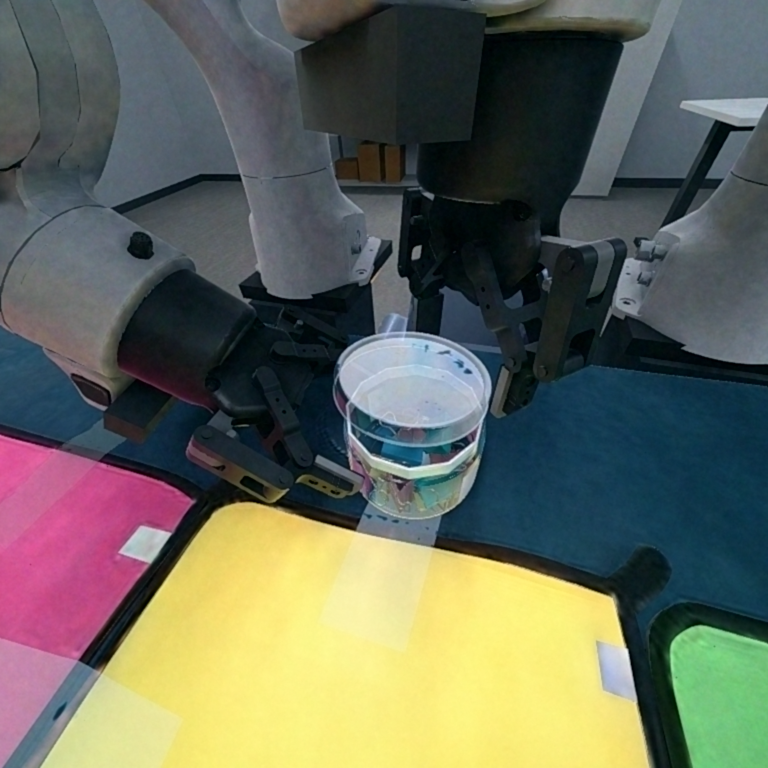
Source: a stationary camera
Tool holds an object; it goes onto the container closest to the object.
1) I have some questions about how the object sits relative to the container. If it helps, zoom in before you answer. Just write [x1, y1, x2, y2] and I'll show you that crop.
[270, 290, 550, 570]
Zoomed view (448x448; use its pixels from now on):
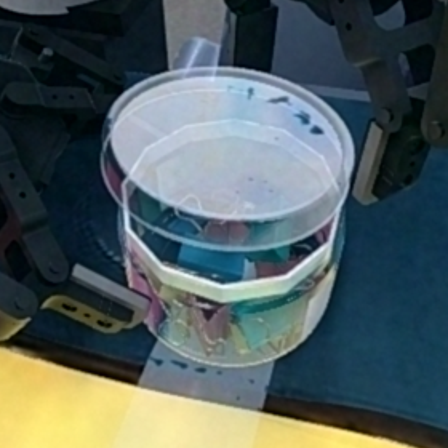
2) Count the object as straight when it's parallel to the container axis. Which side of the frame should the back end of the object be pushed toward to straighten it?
Left
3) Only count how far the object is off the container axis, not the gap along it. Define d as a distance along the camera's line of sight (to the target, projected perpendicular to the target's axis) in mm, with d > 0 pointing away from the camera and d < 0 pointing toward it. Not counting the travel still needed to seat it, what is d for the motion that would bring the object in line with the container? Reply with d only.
-6.7
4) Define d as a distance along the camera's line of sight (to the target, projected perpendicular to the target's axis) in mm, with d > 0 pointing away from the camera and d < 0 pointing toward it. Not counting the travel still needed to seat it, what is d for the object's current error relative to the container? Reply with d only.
6.7
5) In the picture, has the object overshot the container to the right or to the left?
It has overshot to the left.
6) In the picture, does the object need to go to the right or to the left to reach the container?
It needs to go to the right.
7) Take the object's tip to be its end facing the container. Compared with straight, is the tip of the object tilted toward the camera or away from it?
The tip is tilted 6° toward the camera.
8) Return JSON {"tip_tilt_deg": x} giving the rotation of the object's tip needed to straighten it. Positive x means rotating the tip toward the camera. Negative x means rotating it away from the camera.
{"tip_tilt_deg": -6}
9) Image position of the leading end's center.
[224, 155]
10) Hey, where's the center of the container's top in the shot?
[230, 191]
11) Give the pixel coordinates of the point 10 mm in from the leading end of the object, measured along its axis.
[226, 137]
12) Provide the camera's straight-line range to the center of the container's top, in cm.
22.8 cm
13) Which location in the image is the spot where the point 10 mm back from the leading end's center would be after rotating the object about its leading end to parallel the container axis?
[224, 138]
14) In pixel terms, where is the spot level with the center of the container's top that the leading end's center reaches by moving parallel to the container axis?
[223, 179]
